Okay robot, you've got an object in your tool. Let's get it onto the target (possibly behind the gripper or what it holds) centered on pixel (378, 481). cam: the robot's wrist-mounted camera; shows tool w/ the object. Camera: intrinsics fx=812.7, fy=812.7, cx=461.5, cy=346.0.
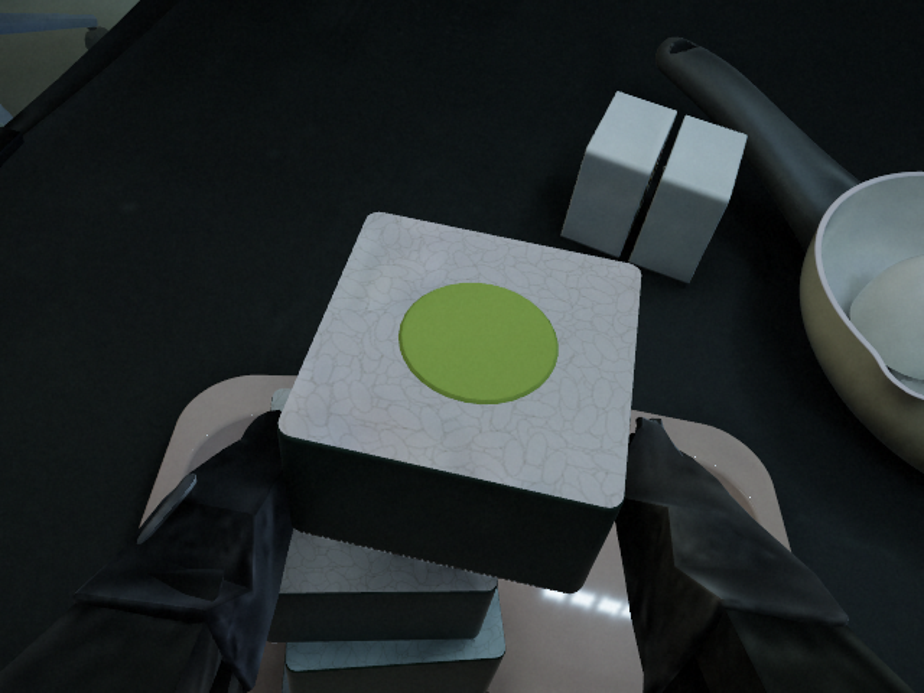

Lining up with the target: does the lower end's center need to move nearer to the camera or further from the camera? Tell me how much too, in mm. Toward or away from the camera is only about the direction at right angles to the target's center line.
further, 5.5 mm
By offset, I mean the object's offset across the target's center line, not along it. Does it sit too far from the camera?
No.
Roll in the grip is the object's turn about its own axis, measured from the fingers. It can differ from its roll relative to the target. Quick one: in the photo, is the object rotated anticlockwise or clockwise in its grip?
It's rotated clockwise in its grip.
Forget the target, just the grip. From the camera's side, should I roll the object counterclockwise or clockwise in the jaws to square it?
counterclockwise
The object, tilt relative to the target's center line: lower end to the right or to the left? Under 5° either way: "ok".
ok
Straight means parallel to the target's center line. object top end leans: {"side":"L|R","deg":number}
{"side":"L","deg":2}
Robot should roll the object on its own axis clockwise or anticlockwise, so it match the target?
anticlockwise
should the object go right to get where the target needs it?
no
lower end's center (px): [461, 441]
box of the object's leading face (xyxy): [285, 316, 606, 600]
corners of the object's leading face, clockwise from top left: [367, 316], [606, 367], [581, 600], [285, 531]
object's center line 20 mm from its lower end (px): [477, 345]
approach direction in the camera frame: [-0.12, 0.63, 0.77]
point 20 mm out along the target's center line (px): [383, 411]
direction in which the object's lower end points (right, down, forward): [-0.09, 0.65, 0.76]
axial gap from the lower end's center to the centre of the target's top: 23.5 mm
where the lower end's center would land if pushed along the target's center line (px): [444, 521]
